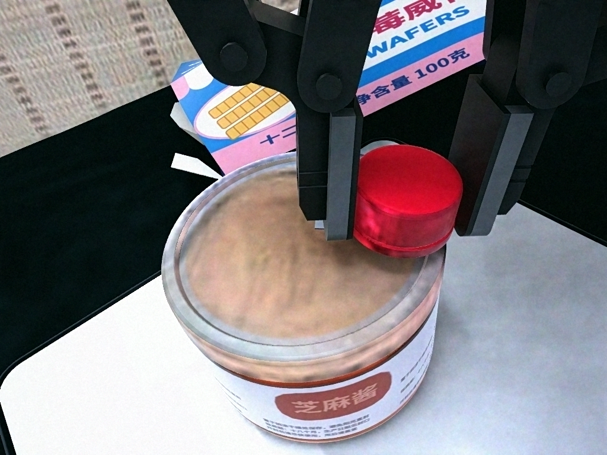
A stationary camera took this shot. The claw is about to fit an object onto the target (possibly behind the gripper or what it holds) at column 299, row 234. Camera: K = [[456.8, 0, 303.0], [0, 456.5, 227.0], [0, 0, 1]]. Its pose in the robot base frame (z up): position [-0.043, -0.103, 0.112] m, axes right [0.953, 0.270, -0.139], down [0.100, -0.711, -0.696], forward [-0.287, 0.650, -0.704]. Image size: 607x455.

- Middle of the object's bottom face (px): x=398, y=217
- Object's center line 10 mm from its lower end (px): x=404, y=190
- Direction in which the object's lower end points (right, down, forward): [0.00, 0.71, 0.71]
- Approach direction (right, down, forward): [0.14, 0.70, 0.70]

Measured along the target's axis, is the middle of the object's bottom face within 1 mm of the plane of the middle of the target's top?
No
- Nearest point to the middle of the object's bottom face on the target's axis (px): x=296, y=219
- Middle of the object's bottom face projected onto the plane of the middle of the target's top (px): x=398, y=233

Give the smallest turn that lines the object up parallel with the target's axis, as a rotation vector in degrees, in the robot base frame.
[3, -8, 0]

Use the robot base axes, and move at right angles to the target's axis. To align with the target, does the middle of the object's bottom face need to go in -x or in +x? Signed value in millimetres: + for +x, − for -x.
-29

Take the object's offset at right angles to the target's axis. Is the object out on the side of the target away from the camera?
No

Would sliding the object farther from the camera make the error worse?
No

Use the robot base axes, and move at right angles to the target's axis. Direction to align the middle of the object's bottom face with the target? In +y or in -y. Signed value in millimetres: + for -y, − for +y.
5

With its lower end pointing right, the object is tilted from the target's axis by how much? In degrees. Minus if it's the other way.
-8

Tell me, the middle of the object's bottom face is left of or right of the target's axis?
Right
